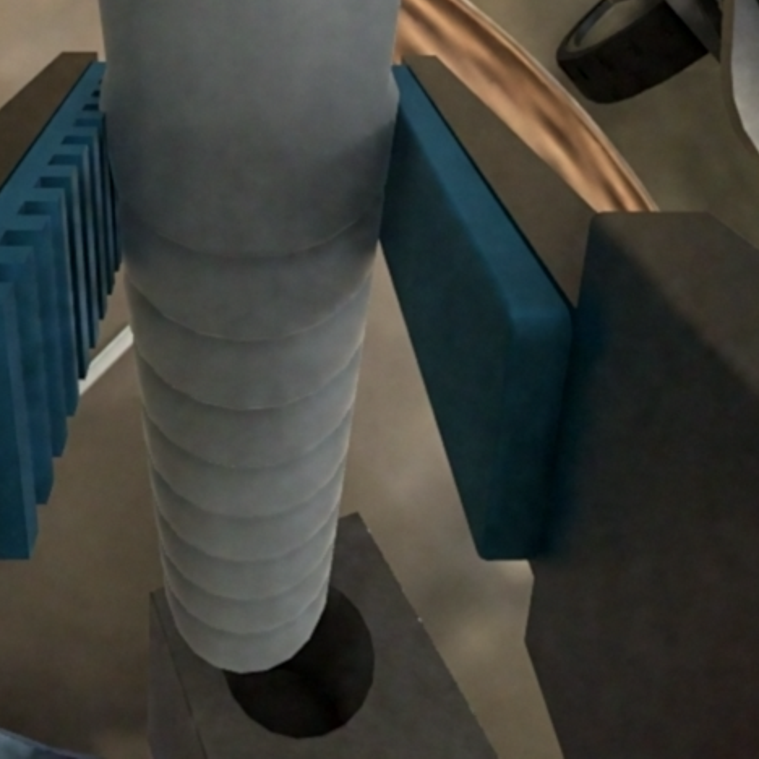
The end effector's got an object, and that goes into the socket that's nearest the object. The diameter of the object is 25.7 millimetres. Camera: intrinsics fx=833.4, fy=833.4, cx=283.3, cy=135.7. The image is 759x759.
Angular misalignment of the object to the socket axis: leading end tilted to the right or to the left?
Right

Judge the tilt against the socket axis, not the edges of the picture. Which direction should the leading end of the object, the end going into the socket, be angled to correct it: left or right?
left

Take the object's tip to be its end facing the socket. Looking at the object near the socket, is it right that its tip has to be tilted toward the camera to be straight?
Yes

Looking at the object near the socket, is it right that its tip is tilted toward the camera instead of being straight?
No

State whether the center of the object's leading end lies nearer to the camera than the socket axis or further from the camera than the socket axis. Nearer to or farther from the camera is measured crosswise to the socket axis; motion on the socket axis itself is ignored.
Nearer

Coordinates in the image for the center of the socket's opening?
[298, 650]

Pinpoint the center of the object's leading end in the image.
[247, 586]

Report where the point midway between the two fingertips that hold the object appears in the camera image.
[249, 133]

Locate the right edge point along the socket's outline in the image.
[375, 666]

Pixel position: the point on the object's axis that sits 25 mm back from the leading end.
[247, 510]

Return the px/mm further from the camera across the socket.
5.9

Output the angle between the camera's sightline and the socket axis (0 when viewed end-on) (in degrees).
27°

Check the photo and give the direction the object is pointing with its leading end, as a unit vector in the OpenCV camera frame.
[-0.03, 0.78, 0.63]

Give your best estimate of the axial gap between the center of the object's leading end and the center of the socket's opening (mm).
21 mm

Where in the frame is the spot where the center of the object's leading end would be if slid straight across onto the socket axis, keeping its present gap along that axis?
[311, 583]

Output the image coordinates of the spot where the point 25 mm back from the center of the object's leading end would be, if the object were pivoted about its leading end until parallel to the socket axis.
[259, 491]

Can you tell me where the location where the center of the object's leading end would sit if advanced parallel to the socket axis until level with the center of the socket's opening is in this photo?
[238, 653]
